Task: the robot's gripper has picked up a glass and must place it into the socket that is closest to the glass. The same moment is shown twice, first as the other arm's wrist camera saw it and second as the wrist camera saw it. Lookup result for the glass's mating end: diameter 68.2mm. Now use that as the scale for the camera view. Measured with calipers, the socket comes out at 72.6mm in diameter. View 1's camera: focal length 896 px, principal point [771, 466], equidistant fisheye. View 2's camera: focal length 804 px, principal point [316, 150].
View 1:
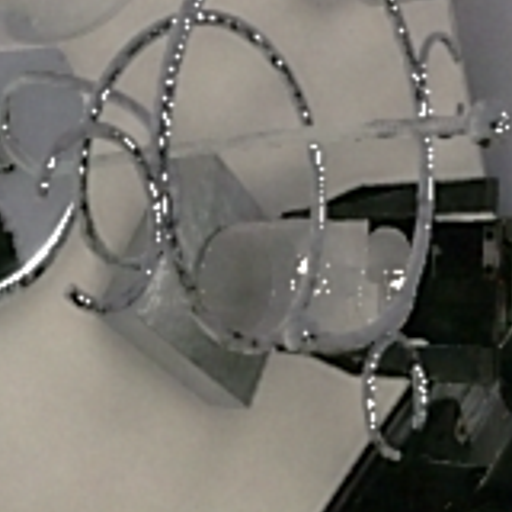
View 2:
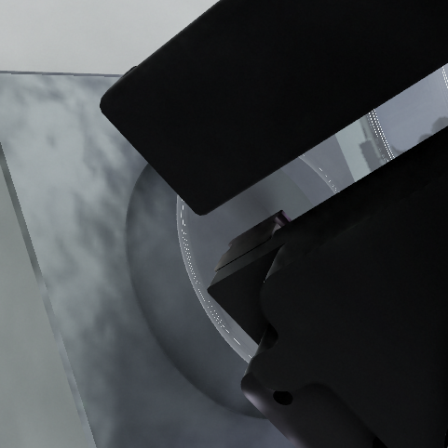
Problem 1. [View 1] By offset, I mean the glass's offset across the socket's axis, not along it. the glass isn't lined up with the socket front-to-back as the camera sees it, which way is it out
forward, toward the camera
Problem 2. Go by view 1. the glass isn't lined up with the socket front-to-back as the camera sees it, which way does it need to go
back, away from the camera
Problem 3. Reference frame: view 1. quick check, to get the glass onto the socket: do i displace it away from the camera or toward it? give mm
away from the camera, 3.1 mm
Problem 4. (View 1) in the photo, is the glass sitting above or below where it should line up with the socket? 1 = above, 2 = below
1
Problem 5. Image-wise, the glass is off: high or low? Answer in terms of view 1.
High
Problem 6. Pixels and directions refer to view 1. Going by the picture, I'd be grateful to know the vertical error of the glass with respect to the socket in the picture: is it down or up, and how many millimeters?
Up, 2.1 mm
